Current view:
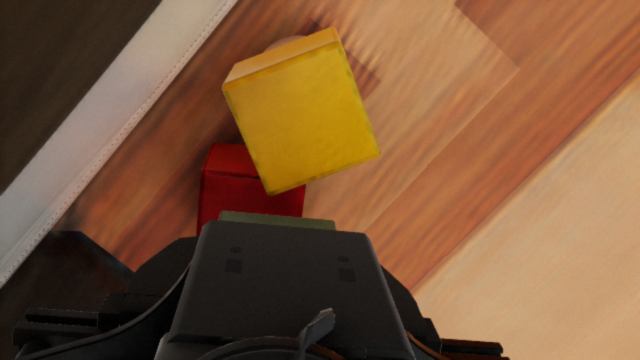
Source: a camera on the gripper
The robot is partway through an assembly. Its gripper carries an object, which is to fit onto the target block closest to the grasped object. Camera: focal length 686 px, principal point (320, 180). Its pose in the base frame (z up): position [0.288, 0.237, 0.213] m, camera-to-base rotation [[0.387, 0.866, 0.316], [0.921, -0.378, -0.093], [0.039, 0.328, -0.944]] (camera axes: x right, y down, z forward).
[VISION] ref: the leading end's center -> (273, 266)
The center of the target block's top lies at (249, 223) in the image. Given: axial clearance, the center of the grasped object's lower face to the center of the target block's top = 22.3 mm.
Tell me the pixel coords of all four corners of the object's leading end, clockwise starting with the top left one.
(220, 209), (335, 219), (322, 319), (213, 311)

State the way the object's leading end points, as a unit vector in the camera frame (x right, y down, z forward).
[-0.04, -0.33, 0.94]

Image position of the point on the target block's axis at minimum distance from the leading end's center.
(244, 257)

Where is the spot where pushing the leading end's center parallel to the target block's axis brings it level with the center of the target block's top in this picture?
(275, 232)

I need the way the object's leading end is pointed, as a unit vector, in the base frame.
[-0.01, 0.00, -1.00]

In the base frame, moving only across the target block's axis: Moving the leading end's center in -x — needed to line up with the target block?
yes

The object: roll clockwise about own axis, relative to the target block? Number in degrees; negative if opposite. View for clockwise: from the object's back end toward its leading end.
0

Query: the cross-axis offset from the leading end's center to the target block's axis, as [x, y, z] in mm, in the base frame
[-5.5, -5.7, 0.0]

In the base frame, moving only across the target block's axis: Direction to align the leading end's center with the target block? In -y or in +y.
-y

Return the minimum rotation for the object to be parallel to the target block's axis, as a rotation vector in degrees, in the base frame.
[0, 0, 0]

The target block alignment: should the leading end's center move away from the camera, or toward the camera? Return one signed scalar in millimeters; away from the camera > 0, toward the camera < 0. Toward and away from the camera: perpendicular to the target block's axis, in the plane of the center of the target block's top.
-1.9

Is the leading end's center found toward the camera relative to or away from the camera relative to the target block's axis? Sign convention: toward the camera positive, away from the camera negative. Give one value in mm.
-1.9
